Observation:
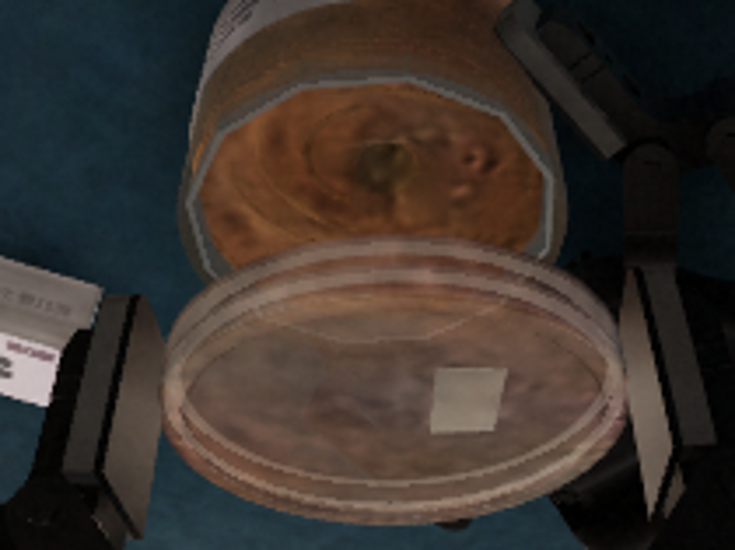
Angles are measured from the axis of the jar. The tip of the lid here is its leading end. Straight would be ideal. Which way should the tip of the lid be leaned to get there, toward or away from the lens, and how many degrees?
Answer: Away from the lens, 5°
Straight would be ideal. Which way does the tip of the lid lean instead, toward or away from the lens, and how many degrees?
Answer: Toward the lens, 5°
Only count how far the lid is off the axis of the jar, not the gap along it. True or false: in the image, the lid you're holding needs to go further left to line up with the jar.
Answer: True
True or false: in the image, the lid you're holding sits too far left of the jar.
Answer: False
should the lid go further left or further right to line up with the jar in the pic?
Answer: further left
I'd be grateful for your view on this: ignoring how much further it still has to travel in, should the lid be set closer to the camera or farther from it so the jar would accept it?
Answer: closer
